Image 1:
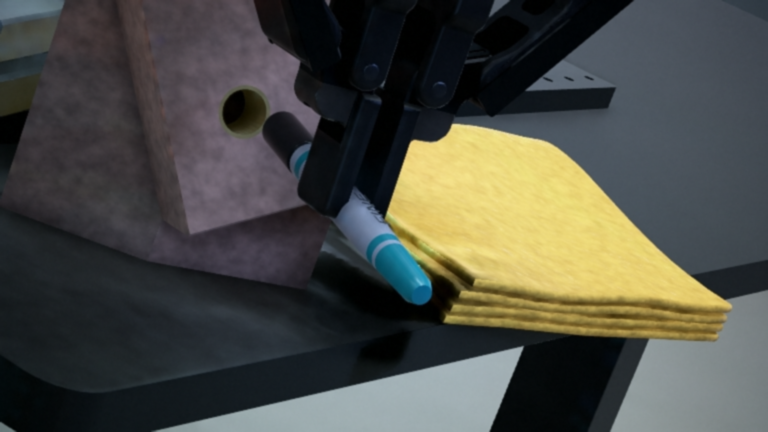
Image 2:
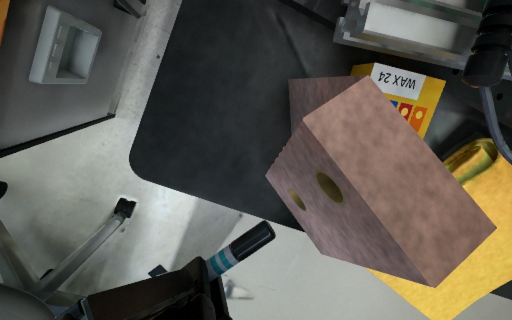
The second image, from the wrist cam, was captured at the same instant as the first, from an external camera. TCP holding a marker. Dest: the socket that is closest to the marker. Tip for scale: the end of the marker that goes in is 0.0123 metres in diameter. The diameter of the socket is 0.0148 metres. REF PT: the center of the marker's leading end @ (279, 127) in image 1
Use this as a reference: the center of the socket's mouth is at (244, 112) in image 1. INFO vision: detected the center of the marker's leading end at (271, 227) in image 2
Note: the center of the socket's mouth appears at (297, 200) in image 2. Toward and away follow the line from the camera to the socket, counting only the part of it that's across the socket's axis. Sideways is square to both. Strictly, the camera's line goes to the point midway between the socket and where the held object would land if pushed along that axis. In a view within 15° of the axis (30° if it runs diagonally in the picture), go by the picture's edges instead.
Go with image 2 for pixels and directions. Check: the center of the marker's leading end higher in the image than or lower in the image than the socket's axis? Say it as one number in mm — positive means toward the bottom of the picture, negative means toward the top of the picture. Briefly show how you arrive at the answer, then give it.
Leading end at (271, 227), socket at (297, 200)
Gap along the axis ≈ 22.0 mm
Pushed straight in, it lands at (300, 206)
Its miss has a component of 6.2 px toward the bottom of the picture
Scale that way ≈ 1.72 px/mm
Offset = 6.2 / 1.72 = 3.6 mm
=> 3.6
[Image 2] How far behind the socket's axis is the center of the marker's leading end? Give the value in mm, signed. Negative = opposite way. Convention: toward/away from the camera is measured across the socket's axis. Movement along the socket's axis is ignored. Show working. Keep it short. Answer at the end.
Image 2: leading end at (271, 227), socket at (297, 200)
Image 1: leading end at (279, 127), socket at (244, 112)
Let g be the gap along the axis, d the offset away from image 2's camera, and s the offset downward in image 2
s ≈ 3.6 mm
In image 2 it looks 22.1 mm out along the axis: 0.97 g + 0.25 d = 22.1
In image 1 it looks 0.0 mm across the axis (down is positive): 0.76 d - 0.65 s = 0.0
Solving: g = 22.0 mm, d = 3.1 mm
=> 3.1
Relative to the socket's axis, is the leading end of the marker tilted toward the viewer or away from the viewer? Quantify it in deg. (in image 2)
Toward, 16 degrees
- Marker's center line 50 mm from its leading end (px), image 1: (336, 195)
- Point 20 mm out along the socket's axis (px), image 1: (263, 120)
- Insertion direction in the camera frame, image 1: [-0.36, -0.18, 0.92]
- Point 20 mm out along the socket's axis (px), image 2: (270, 220)
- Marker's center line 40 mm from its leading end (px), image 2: (215, 265)
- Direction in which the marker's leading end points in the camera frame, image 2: [0.82, -0.58, -0.06]
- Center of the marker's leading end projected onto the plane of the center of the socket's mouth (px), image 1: (257, 117)
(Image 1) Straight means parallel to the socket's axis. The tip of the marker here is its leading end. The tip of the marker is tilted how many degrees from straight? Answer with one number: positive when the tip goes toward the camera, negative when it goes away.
+9°
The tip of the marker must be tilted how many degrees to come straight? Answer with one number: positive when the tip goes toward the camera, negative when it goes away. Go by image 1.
-9°
